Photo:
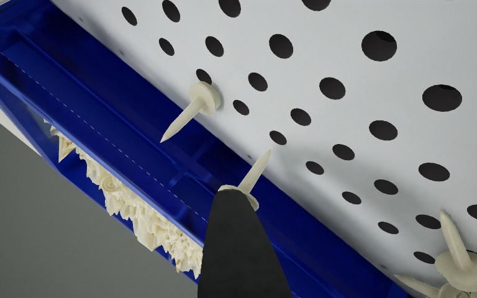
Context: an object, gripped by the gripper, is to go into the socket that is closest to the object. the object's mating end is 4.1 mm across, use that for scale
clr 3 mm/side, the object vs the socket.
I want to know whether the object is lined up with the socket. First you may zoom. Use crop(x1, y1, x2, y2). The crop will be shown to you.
crop(210, 90, 310, 190)
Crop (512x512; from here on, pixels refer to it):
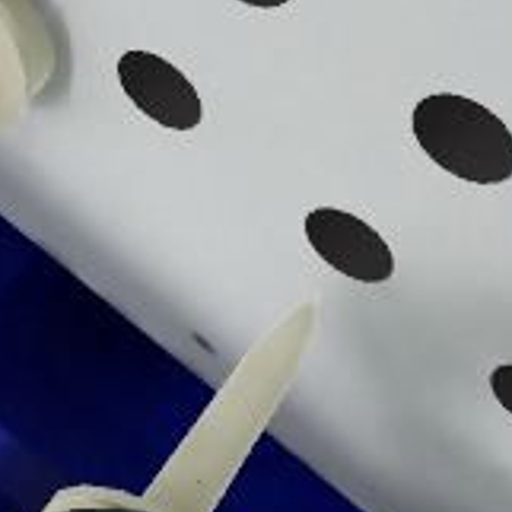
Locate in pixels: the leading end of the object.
(321, 289)
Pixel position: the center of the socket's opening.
(348, 245)
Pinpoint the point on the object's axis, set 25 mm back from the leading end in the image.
(190, 485)
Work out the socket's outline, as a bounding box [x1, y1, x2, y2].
[304, 207, 393, 282]
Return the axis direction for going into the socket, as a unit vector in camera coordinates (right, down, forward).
[0.56, -0.70, 0.45]
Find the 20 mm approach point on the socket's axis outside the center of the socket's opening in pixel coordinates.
(241, 389)
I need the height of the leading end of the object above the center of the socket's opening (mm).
7 mm
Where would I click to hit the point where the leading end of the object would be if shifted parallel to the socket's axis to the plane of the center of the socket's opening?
(357, 241)
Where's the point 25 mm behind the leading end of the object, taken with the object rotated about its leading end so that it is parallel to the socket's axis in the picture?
(179, 482)
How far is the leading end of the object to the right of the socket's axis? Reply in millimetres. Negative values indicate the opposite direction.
0
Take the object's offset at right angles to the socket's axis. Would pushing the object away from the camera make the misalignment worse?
No
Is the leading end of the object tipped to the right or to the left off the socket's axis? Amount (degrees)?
left, 2°
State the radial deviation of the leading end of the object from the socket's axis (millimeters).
2 mm
